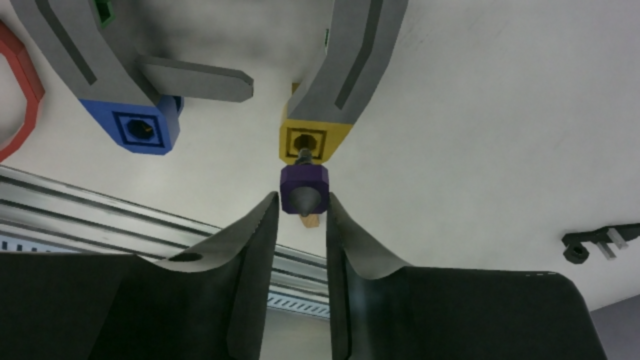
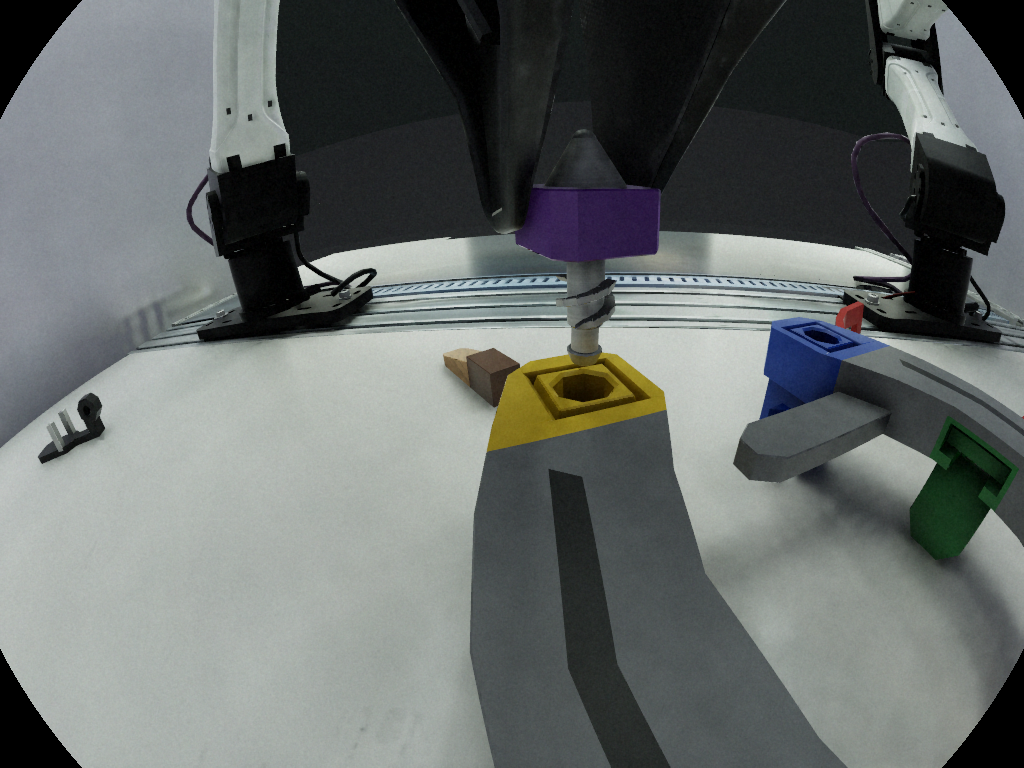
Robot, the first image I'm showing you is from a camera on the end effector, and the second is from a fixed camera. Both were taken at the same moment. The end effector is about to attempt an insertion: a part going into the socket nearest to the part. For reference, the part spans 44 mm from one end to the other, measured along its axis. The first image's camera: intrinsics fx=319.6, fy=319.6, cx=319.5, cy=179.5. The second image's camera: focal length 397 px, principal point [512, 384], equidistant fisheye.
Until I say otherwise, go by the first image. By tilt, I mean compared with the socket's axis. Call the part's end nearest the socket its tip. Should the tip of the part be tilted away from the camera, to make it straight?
No
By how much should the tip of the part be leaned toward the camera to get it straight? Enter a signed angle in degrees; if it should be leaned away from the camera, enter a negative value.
4°
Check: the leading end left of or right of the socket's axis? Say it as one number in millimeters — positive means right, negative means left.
-0.3
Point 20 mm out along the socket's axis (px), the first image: [305, 171]
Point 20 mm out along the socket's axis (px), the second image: [582, 289]
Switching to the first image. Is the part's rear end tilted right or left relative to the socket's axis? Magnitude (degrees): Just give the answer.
0 degrees
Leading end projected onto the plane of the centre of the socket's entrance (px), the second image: [584, 383]
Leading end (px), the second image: [584, 360]
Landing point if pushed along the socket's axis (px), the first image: [304, 144]
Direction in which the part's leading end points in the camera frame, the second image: [0.06, 0.85, 0.52]
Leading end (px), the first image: [304, 151]
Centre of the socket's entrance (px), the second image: [583, 384]
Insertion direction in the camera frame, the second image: [0.08, 0.88, 0.46]
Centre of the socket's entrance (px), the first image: [305, 144]
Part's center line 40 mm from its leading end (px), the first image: [304, 208]
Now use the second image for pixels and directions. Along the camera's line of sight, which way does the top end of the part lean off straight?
Toward the camera
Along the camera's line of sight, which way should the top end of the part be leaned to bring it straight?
Away from the camera
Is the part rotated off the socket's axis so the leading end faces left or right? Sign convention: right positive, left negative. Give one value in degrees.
-2
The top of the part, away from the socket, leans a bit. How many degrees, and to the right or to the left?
2° to the right
